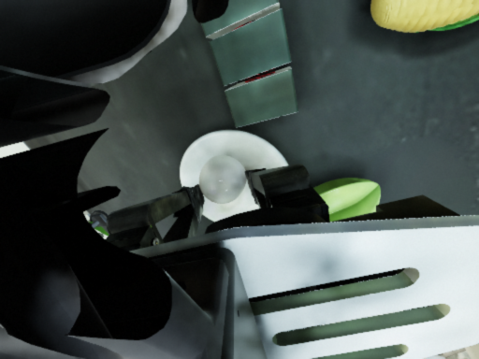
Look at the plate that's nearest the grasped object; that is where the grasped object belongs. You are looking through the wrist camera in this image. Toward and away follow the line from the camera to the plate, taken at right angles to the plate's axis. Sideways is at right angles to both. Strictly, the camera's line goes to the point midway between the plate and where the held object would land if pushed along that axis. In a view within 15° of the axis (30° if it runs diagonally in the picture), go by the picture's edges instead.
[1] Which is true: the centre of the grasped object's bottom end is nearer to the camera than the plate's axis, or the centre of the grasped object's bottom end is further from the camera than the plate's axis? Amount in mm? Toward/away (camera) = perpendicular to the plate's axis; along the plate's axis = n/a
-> 8.2 mm nearer
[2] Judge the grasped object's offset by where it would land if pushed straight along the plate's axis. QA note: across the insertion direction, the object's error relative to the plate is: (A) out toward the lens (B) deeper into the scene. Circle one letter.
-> A
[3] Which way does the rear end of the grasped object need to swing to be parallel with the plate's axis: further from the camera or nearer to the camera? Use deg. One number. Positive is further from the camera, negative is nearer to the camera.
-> 0.8
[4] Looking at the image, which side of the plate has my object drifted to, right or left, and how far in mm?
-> Left, 10.6 mm
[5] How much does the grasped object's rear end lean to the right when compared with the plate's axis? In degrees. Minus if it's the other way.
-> 1.6
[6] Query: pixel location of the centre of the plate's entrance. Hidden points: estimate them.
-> (233, 187)
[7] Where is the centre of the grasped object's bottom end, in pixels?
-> (224, 175)
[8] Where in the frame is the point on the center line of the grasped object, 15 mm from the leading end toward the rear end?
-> (220, 185)
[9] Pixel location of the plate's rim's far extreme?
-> (216, 219)
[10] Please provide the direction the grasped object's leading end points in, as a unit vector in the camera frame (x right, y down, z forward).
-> [0.16, -0.51, 0.84]
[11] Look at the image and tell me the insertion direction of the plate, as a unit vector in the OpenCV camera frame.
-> [0.19, -0.51, 0.84]
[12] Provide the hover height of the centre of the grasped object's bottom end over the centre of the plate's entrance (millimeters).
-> 1.5
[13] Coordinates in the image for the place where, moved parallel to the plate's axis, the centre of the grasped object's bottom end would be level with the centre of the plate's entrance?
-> (225, 174)
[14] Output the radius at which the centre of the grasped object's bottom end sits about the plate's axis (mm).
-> 13.4
